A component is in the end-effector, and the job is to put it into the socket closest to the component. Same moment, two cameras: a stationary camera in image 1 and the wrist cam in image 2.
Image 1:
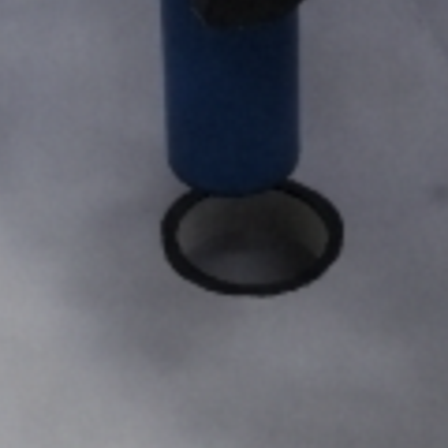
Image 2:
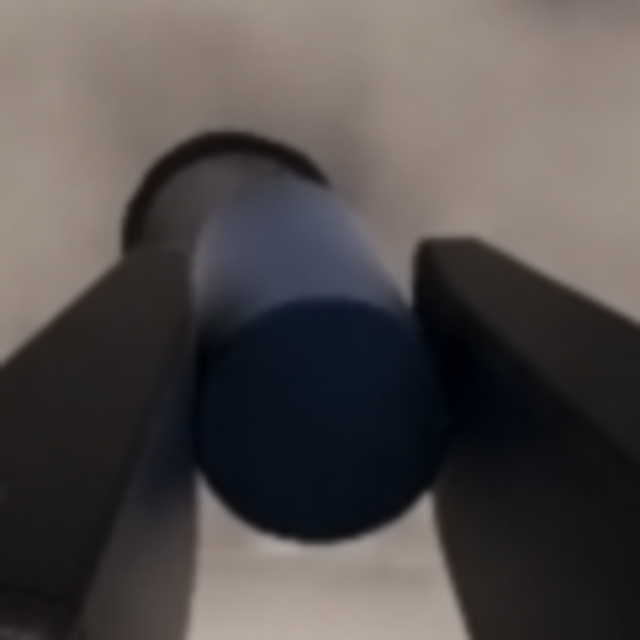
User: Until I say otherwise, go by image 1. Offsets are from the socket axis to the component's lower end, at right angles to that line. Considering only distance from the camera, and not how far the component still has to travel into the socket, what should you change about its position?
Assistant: Move it closer to the camera
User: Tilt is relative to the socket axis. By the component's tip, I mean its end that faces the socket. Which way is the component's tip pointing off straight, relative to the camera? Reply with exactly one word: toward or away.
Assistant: away
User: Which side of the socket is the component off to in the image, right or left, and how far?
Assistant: Left, 2.4 mm
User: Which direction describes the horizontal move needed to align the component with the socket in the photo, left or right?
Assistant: Right
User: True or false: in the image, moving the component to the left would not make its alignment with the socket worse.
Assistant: False
